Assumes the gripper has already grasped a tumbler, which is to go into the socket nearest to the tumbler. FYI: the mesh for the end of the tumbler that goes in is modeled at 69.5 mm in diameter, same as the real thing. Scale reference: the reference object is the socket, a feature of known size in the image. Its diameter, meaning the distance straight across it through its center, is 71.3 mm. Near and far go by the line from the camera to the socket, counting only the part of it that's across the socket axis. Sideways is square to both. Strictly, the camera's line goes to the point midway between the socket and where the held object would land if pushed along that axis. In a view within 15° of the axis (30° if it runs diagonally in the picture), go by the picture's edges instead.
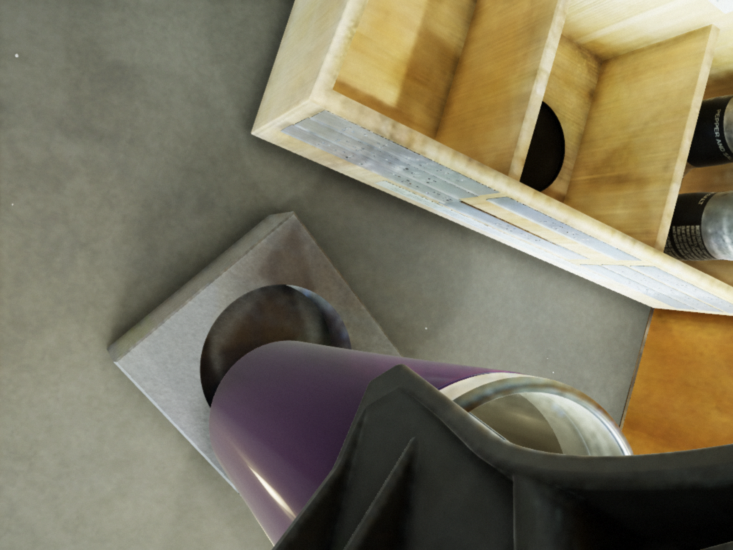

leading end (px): (283, 415)
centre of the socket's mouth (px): (280, 363)
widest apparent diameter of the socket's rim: 161 px
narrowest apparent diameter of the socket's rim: 147 px
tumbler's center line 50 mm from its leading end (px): (328, 444)
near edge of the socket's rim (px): (214, 321)
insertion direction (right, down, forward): [-0.44, -0.04, 0.90]
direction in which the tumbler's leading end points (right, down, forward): [-0.45, -0.02, 0.89]
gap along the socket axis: 5.7 mm
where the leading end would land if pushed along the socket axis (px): (279, 412)
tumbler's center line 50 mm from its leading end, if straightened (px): (326, 447)

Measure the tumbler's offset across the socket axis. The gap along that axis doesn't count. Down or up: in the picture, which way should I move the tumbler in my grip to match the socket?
up

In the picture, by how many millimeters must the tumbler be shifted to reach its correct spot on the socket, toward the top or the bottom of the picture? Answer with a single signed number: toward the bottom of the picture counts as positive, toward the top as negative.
-18.5 mm

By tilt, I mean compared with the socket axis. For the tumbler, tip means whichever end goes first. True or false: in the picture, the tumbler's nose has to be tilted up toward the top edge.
True

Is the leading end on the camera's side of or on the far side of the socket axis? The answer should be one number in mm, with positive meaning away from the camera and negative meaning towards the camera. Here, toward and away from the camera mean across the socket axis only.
12.5

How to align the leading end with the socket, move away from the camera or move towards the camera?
towards
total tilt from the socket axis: 2°
